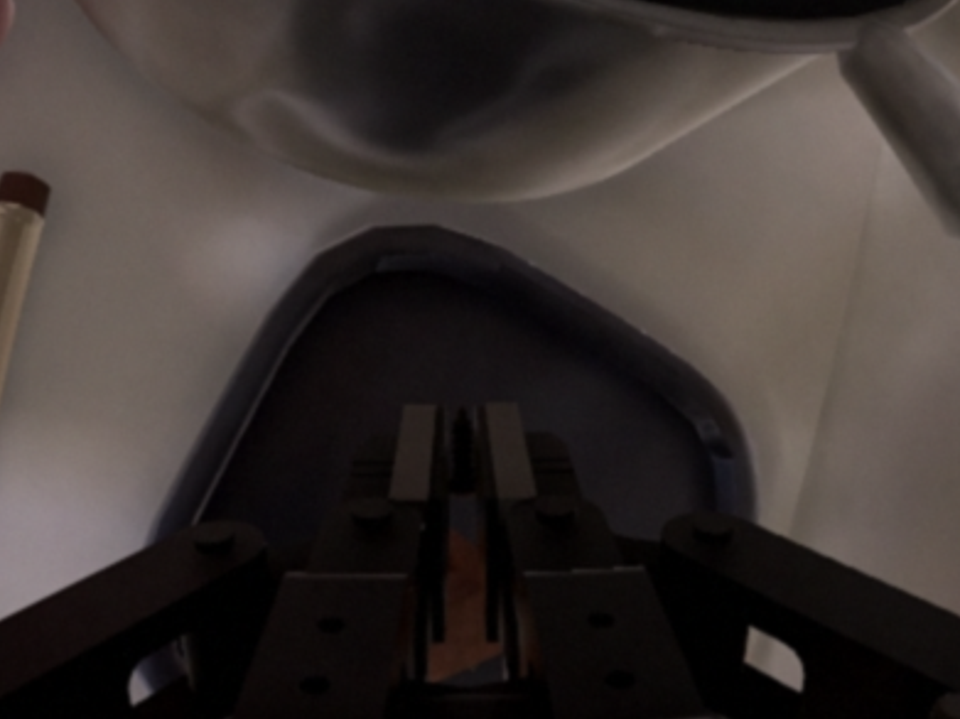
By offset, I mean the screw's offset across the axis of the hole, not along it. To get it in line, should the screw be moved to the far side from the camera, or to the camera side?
To the far side from the camera, 2.7 mm.
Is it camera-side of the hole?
Yes.
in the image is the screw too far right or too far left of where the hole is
too far right
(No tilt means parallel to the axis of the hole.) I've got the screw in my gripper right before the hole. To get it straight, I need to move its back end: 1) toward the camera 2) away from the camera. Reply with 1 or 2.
1
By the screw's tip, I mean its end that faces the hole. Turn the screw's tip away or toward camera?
away
